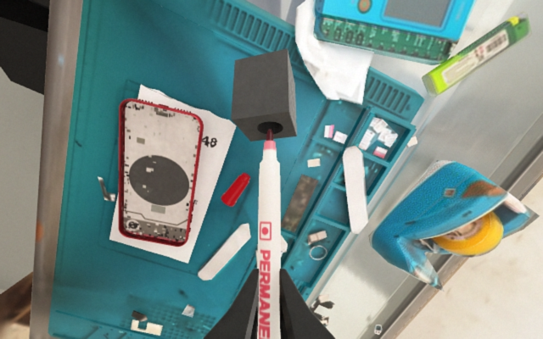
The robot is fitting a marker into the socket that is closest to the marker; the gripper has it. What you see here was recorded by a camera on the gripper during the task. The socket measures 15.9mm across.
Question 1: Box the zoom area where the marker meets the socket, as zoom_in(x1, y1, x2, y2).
zoom_in(230, 110, 330, 210)
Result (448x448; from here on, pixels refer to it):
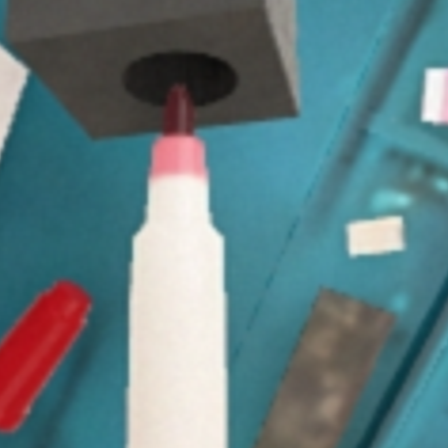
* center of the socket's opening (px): [179, 81]
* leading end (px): [179, 85]
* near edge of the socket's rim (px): [180, 50]
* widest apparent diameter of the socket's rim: 117 px
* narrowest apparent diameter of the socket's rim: 57 px
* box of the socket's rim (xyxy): [121, 51, 238, 107]
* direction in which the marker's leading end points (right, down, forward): [0.00, -0.98, 0.22]
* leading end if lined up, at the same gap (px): [179, 86]
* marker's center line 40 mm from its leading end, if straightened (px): [177, 378]
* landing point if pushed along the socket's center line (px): [179, 80]

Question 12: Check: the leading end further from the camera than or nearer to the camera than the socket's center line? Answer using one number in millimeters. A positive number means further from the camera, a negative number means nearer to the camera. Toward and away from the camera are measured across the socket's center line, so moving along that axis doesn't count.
-0.4

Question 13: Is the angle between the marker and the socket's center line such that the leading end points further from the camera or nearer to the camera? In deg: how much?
nearer, 4°

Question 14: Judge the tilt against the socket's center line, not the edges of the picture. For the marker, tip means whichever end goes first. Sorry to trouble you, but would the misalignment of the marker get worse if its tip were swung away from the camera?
No
